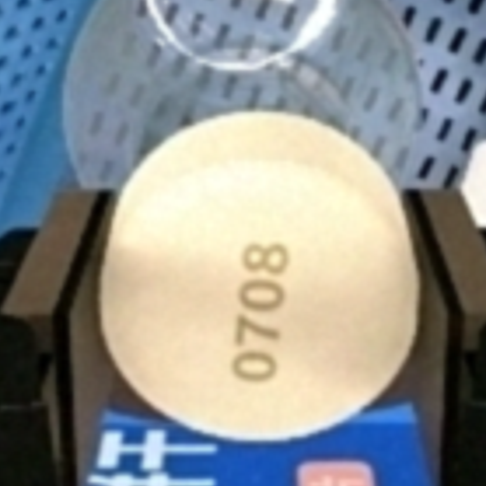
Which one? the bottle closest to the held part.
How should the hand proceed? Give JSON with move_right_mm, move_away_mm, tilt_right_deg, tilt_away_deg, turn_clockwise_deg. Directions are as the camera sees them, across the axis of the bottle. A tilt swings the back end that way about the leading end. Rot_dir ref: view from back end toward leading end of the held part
{"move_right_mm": -1.8, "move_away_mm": -0.4, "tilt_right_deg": 1, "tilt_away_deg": -7, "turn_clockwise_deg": 0}

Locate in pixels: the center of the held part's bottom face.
(259, 241)

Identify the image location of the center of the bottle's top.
(244, 180)

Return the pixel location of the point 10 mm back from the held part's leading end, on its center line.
(259, 283)

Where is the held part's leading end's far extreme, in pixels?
(261, 365)

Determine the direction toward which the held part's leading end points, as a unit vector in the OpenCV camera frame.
[-0.01, -0.39, 0.92]

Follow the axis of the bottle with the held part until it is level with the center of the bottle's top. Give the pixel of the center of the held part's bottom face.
(257, 183)

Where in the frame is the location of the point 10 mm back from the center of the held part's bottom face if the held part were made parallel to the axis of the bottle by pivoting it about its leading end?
(260, 274)
